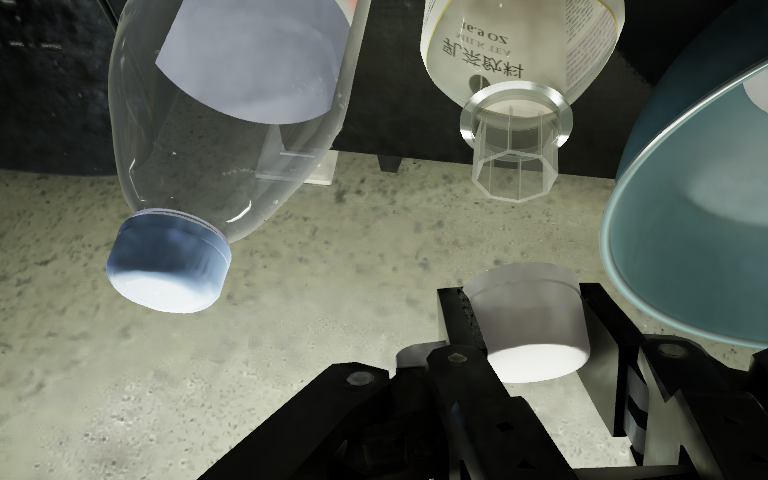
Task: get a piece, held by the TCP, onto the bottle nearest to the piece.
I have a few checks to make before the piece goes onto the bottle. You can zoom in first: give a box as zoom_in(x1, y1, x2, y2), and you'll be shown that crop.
zoom_in(350, 150, 680, 480)
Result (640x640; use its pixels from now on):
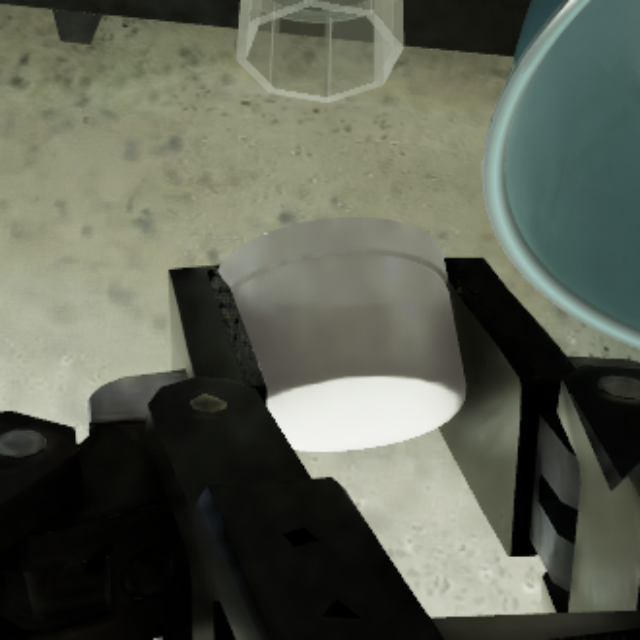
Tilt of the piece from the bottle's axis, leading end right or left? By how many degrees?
left, 9 degrees
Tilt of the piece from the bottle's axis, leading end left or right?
left
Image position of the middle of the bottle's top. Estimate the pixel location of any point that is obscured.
(317, 54)
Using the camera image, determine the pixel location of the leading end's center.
(327, 270)
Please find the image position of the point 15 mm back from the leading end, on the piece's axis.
(343, 378)
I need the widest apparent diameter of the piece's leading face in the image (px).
228 px
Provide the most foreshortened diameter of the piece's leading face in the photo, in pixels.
99 px
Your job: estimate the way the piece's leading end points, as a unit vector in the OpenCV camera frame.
[-0.03, -0.85, 0.52]
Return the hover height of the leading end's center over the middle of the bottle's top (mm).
35.4 mm
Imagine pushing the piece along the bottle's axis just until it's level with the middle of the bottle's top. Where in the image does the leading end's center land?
(332, 56)
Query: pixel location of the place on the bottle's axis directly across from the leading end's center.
(311, 268)
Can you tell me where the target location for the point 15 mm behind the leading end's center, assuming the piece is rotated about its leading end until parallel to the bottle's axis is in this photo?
(325, 377)
